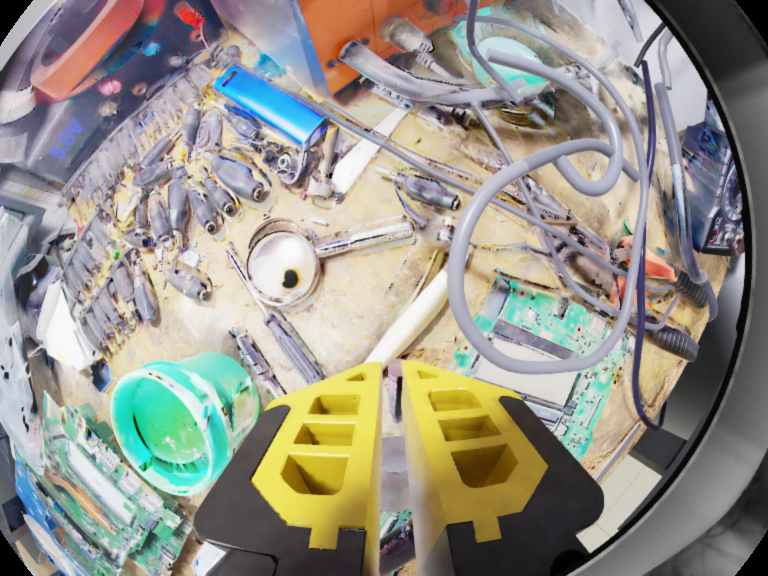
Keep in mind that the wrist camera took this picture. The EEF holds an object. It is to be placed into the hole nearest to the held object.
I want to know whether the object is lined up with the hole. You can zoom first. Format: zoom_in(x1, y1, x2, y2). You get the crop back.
zoom_in(320, 350, 480, 510)
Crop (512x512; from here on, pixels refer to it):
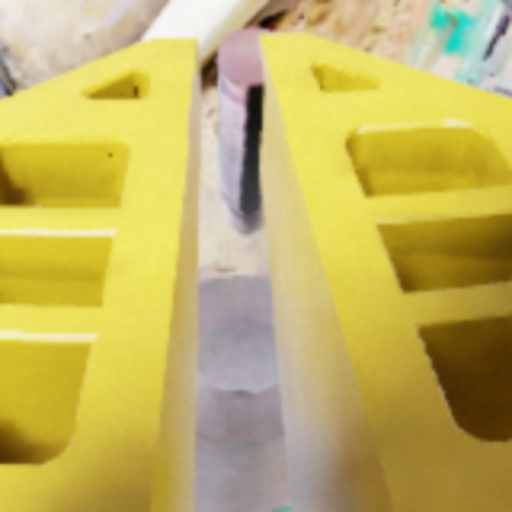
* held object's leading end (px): (246, 229)
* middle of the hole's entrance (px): (242, 355)
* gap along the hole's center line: 15.4 mm
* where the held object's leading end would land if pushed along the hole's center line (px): (241, 295)
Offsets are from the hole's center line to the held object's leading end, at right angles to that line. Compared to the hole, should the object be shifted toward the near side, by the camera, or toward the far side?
Toward the near side, 9.2 mm.
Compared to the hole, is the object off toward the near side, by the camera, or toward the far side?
Toward the far side, 9.2 mm.
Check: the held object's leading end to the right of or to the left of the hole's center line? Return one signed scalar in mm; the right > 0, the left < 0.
-1.0
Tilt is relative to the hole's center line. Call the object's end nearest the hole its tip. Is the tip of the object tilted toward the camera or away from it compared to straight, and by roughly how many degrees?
Away from the camera, 10°
